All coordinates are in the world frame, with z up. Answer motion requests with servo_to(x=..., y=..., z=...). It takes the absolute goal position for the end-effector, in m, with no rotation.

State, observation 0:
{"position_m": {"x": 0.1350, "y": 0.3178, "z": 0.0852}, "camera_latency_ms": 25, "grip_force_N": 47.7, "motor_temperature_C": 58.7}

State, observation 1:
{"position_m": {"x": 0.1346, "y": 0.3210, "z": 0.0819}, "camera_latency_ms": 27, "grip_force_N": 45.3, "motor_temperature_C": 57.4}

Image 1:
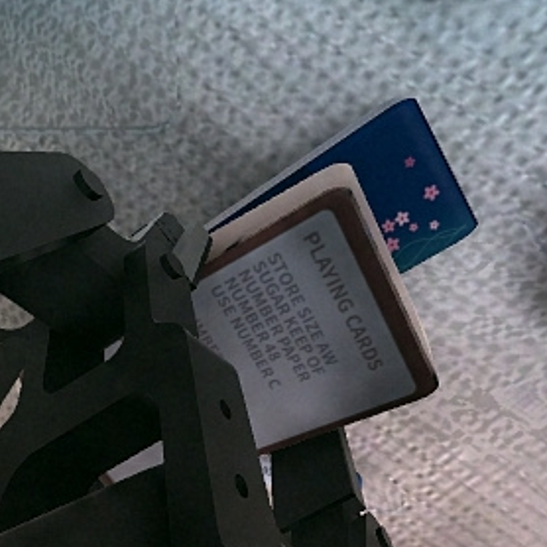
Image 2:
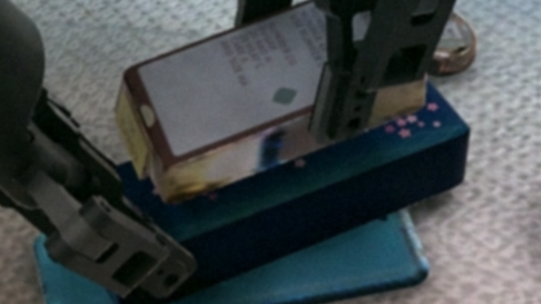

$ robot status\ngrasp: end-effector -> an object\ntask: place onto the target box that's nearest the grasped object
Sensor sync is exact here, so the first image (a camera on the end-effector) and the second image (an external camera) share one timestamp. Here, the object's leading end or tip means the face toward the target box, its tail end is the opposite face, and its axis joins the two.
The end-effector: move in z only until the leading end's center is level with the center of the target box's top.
servo_to(x=0.1346, y=0.3210, z=0.0548)
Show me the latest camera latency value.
27 ms
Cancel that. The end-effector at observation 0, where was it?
{"x": 0.1350, "y": 0.3178, "z": 0.0852}
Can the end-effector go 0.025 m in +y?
servo_to(x=0.1346, y=0.3460, z=0.0819)
